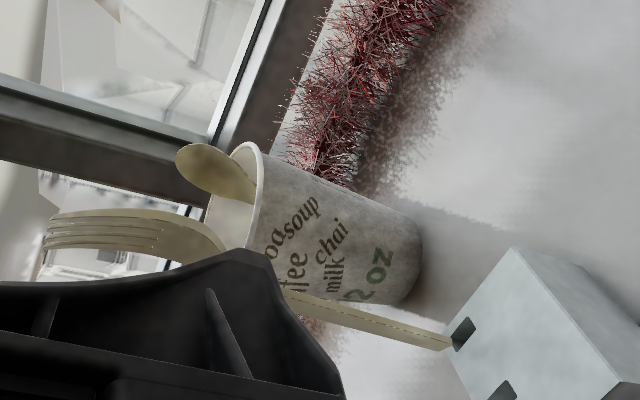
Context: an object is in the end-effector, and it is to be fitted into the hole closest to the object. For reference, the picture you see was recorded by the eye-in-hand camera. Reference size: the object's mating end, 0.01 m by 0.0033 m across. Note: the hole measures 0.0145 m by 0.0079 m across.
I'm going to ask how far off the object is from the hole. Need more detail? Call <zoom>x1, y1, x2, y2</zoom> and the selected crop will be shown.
<zoom>350, 270, 480, 400</zoom>
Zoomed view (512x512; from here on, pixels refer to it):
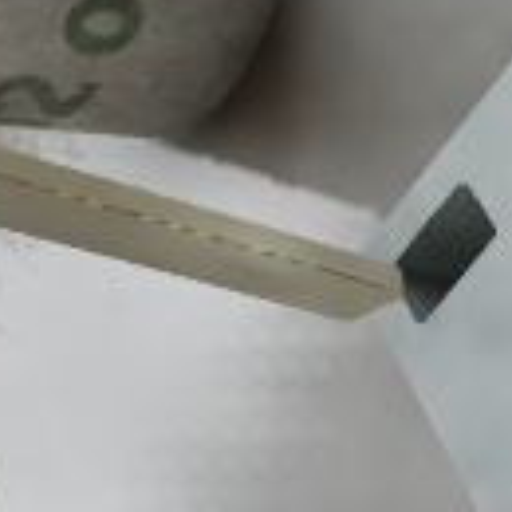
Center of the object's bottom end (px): (375, 294)
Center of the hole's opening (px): (441, 251)
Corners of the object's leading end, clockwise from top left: (343, 294), (405, 265), (408, 295), (345, 323)
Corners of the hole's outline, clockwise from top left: (464, 175), (499, 232), (419, 328), (387, 270)
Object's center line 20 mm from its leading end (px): (214, 248)
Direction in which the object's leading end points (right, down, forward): [0.87, 0.33, 0.36]
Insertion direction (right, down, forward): [0.87, 0.25, 0.43]
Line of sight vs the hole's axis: 47 deg
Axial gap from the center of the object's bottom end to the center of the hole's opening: 8.0 mm
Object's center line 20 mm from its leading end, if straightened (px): (217, 267)
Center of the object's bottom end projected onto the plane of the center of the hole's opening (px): (434, 304)

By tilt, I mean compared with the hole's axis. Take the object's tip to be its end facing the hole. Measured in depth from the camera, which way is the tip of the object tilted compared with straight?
Toward the camera

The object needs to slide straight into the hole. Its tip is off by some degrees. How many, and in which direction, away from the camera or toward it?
3 degrees, toward the camera.

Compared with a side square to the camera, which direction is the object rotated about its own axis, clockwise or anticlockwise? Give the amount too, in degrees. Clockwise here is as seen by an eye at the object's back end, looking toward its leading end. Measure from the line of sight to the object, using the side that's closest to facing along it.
Anticlockwise, 28 deg

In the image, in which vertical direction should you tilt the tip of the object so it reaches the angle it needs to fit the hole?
Up

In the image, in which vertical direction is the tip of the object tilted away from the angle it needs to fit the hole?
Down

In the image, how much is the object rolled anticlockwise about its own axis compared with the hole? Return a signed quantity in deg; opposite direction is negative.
-24

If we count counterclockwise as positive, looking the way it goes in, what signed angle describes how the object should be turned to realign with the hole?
24°
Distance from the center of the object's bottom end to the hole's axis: 5.4 mm
